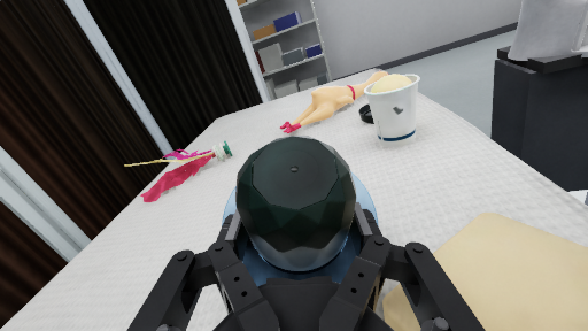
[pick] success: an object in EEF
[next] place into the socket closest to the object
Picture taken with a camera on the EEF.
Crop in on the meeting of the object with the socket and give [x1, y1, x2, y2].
[230, 140, 400, 310]
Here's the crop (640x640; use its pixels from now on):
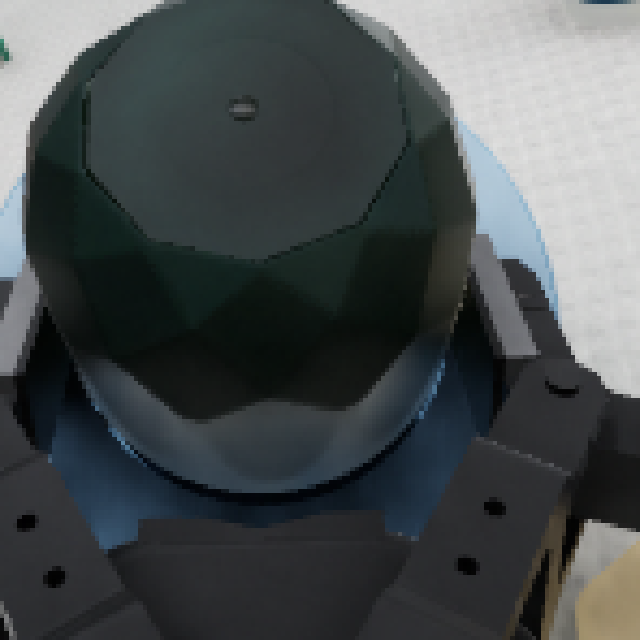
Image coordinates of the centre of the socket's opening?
(260, 298)
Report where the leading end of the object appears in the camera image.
(259, 289)
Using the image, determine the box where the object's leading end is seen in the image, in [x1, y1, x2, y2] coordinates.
[69, 126, 451, 493]
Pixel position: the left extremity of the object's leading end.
(68, 312)
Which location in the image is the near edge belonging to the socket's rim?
(286, 503)
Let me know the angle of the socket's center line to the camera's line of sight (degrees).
15.6
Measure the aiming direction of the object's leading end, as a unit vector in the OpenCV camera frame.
[0.05, 0.55, 0.83]
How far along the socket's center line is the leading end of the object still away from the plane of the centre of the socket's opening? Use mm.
Hard to tell at this size: about 0 to 12 mm. A closer look would settle it.
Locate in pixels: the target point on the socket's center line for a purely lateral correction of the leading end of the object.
(259, 293)
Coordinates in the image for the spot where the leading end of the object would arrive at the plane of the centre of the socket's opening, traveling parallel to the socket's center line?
(259, 294)
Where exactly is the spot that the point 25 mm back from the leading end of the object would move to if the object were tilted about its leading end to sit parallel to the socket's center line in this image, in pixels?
(253, 248)
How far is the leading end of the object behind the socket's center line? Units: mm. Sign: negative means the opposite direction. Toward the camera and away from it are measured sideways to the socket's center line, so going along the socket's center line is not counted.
1
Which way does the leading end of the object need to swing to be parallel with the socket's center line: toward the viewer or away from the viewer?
Away
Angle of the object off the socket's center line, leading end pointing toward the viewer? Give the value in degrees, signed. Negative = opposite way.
5.9
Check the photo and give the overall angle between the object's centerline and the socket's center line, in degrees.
5.9
